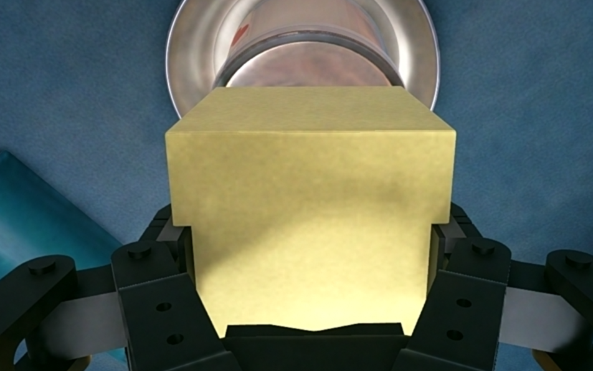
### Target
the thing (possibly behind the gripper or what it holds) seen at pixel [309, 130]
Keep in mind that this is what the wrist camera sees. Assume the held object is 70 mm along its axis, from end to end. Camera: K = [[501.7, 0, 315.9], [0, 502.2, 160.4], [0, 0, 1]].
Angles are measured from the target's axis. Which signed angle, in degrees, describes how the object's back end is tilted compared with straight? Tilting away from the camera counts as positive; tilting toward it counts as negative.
-18°

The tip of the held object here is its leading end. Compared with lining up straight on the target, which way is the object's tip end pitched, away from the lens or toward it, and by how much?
Away from the lens, 18°

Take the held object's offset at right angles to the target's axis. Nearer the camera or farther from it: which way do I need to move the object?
Nearer the camera.

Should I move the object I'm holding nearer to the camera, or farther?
I should move it nearer.

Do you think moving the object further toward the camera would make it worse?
No
